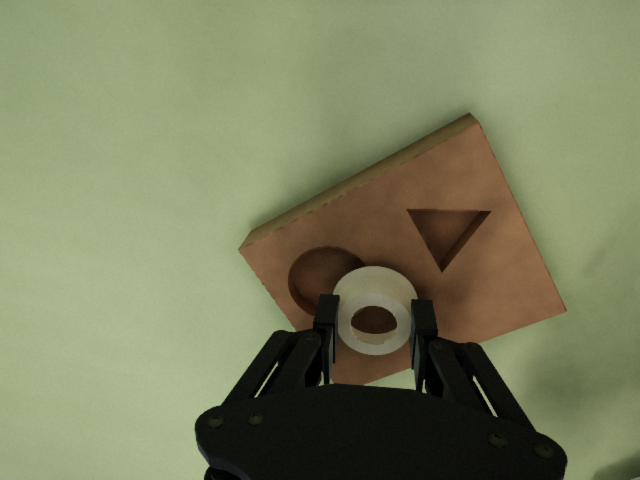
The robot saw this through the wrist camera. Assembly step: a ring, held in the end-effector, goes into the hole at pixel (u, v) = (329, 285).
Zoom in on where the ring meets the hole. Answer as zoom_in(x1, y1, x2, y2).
zoom_in(230, 100, 570, 440)
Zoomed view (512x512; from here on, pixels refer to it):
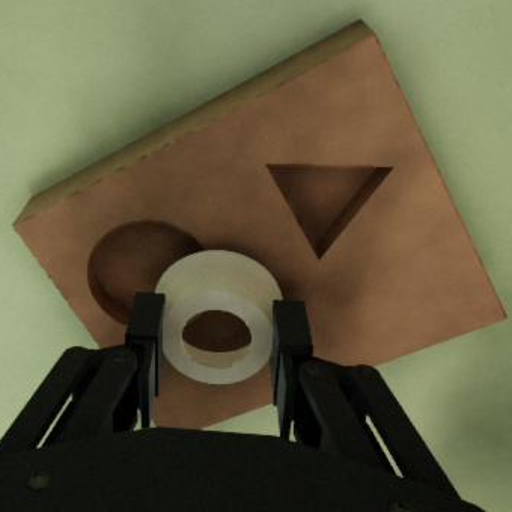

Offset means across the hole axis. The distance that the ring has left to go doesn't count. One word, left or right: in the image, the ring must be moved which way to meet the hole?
left

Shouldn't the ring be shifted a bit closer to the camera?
Yes

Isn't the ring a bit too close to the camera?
No

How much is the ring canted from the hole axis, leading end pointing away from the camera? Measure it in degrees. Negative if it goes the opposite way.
0

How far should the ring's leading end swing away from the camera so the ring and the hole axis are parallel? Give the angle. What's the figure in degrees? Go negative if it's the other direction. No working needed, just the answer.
0

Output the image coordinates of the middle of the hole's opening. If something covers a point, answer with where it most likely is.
[150, 278]

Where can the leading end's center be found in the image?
[217, 306]

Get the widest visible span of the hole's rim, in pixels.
129 px

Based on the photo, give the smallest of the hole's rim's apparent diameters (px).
110 px

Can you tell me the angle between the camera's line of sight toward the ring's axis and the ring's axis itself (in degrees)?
33 degrees

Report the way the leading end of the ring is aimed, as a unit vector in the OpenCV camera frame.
[0.13, -0.43, 0.90]

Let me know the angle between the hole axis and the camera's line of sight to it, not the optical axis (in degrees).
32 degrees

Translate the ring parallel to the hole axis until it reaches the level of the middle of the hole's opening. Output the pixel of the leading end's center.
[218, 293]

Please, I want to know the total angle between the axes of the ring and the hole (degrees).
1 degree
